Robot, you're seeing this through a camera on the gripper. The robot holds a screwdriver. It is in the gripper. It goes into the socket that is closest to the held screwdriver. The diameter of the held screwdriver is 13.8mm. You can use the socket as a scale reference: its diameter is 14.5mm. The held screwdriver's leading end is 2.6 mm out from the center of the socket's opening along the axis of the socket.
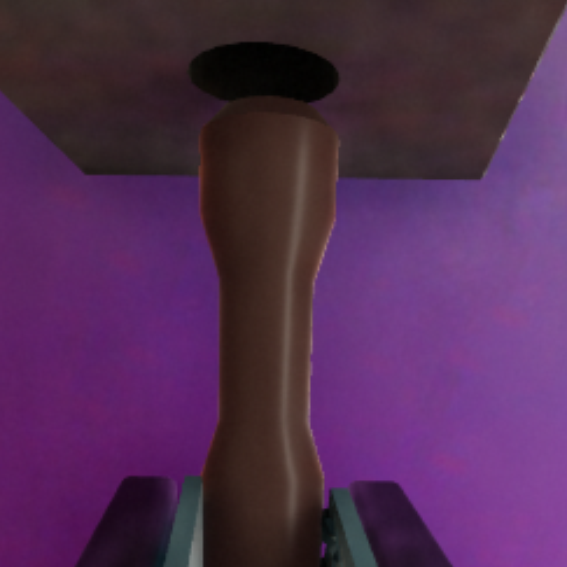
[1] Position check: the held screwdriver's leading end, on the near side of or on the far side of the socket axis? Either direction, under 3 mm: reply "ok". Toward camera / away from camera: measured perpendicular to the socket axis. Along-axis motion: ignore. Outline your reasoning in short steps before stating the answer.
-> Leading end at (270, 115), socket at (263, 77)
Gap along the axis ≈ 2.6 mm
Pushed straight in, it lands at (270, 85)
Its miss has a component of 7.7 px to the far side
Scale that way ≈ 4.31 px/mm
Offset = 7.7 / 4.31 = 1.8 mm
Final answer: ok
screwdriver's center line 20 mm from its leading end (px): (265, 332)
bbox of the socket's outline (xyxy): [187, 42, 339, 107]
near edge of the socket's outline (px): (264, 42)
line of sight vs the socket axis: 70°
